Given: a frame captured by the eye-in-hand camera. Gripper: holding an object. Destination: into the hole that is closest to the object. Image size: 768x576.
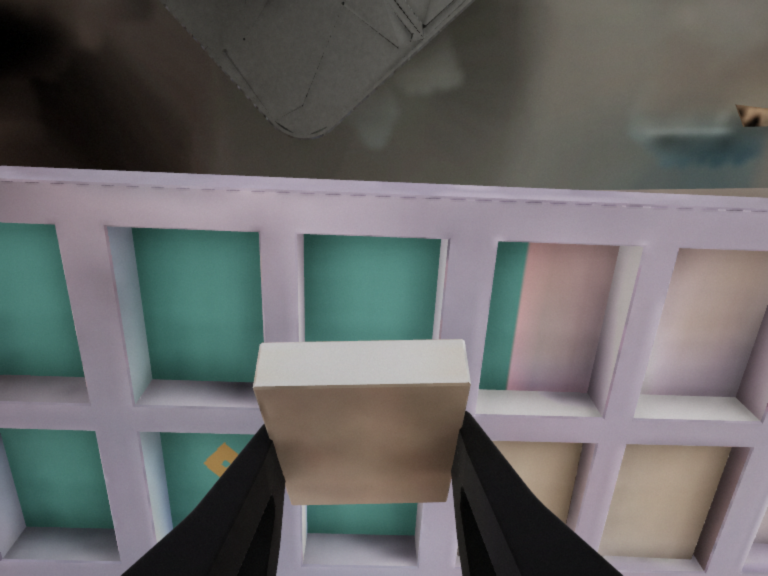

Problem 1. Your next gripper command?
Tilt the object's tail end 25° toward the viewer, pivoting on its leading end. Twist it 3° clockwise, as seen from its tail end. Then push it straight in.

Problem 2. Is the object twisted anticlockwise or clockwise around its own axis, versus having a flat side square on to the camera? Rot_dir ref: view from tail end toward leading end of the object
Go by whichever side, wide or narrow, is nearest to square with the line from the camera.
anticlockwise
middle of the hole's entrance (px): (369, 330)
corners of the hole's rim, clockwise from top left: (295, 232), (449, 238), (432, 414), (299, 410)
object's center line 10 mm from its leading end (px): (366, 455)
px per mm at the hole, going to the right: 3.5
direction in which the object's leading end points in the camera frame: [-0.02, -0.74, 0.67]
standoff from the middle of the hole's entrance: 40.9 mm
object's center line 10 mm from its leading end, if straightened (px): (365, 441)
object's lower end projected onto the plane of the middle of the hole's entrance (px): (368, 326)
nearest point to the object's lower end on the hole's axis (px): (367, 416)
